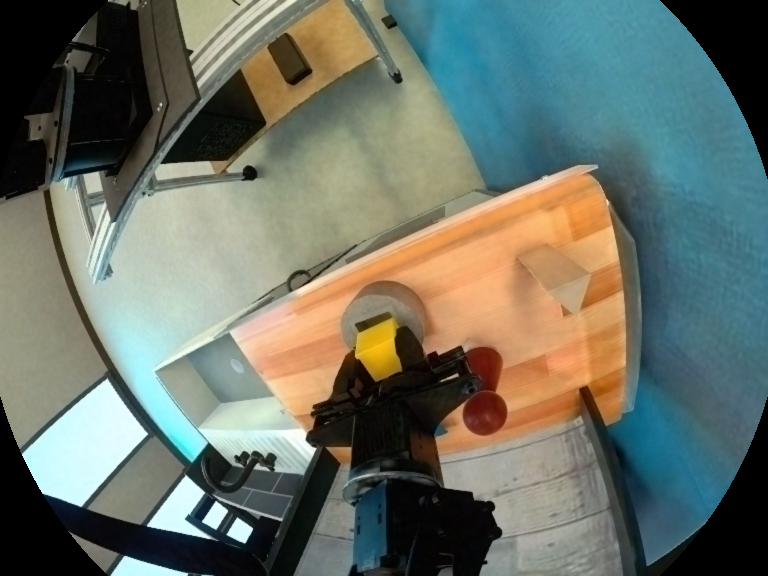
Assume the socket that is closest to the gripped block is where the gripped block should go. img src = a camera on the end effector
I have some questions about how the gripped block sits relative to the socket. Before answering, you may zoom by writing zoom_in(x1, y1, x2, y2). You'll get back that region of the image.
zoom_in(330, 260, 450, 380)
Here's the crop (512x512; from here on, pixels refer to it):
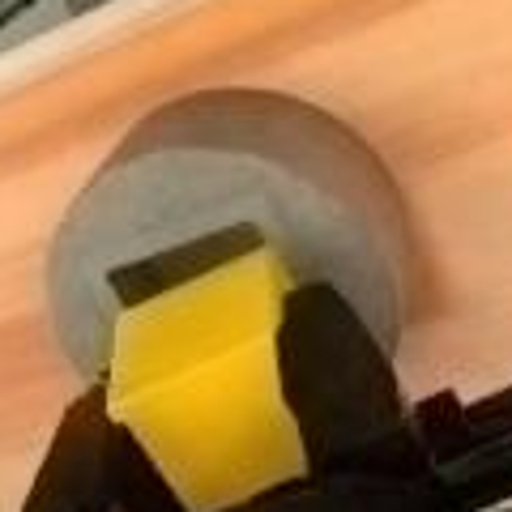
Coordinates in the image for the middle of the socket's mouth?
[215, 317]
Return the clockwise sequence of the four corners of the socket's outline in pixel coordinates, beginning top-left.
[103, 273], [251, 218], [328, 360], [182, 405]
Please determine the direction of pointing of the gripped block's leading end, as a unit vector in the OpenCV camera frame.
[-0.01, -0.36, 0.93]
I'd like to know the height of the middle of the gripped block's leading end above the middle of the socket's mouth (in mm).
5 mm
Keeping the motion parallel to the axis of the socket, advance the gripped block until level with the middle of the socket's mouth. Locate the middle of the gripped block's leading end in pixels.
[238, 327]
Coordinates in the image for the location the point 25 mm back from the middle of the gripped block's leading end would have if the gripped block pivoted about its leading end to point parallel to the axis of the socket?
[197, 428]
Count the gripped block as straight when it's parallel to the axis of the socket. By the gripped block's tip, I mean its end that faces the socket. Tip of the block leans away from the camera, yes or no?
Yes
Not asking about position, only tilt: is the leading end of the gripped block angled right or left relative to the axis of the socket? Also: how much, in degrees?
Left, 12 degrees
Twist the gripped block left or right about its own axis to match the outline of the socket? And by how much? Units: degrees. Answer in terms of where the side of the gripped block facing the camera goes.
0 degrees
